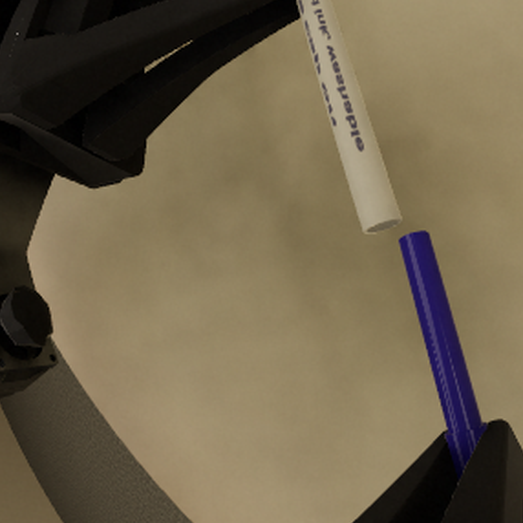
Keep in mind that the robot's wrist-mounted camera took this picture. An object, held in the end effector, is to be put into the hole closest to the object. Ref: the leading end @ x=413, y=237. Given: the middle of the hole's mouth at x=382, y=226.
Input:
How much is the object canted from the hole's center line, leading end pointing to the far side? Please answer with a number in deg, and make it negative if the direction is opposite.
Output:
8

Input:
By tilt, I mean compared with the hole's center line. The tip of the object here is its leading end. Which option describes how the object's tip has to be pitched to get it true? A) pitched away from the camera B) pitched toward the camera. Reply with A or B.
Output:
B

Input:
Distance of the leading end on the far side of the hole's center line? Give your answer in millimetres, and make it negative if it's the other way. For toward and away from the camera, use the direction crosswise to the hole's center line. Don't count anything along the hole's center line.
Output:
-4.9

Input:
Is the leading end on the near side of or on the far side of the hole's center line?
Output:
near side

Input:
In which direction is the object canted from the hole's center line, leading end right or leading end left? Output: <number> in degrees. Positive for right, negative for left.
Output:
3

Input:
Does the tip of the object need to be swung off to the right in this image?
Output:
No.

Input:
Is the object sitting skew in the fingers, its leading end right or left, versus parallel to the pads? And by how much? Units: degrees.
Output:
left, 1 degree

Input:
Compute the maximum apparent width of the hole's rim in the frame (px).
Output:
34 px

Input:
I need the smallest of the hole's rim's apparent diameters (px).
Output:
7 px

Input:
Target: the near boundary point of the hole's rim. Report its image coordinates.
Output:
x=381, y=223

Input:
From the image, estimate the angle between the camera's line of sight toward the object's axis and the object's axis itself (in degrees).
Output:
72 degrees

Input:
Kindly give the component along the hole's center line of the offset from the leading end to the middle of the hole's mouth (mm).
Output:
4.9 mm

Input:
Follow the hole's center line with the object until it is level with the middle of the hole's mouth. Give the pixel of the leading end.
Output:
x=406, y=213

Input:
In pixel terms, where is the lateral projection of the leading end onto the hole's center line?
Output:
x=390, y=249
